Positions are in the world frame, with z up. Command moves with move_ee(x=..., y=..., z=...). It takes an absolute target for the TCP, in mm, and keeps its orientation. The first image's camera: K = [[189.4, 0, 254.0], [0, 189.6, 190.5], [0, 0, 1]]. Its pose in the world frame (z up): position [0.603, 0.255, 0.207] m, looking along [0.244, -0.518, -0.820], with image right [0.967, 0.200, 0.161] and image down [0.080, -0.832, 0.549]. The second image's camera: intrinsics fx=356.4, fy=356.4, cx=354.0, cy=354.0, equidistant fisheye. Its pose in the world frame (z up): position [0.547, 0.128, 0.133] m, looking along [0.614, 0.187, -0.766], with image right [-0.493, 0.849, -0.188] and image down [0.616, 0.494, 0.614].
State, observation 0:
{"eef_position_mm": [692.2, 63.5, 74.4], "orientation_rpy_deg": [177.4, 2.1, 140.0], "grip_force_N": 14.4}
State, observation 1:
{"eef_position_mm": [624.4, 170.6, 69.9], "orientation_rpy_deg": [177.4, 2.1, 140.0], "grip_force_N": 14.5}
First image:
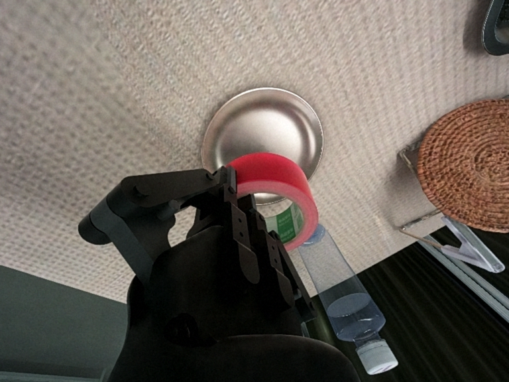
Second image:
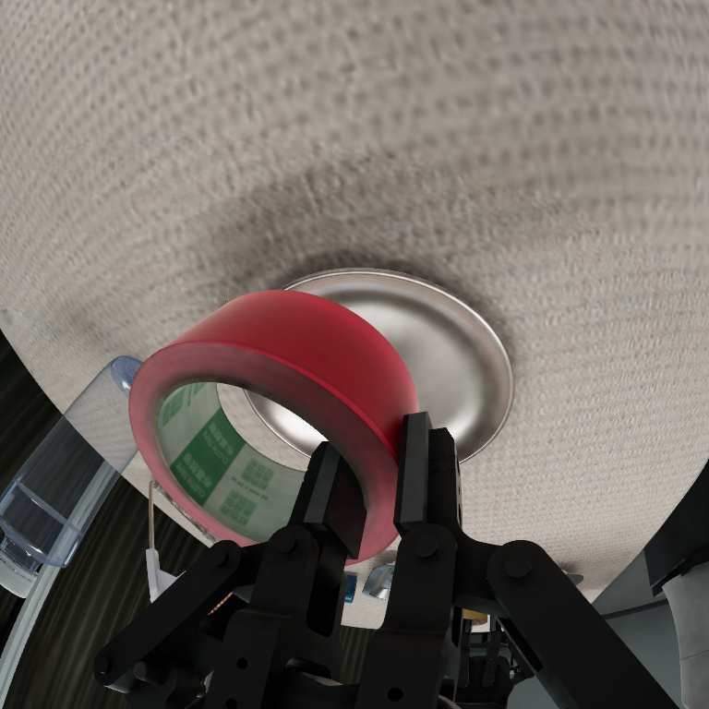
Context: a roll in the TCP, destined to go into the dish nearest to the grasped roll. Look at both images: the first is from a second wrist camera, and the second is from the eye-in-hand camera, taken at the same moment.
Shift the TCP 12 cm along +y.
move_ee(x=624.4, y=290.6, z=69.9)
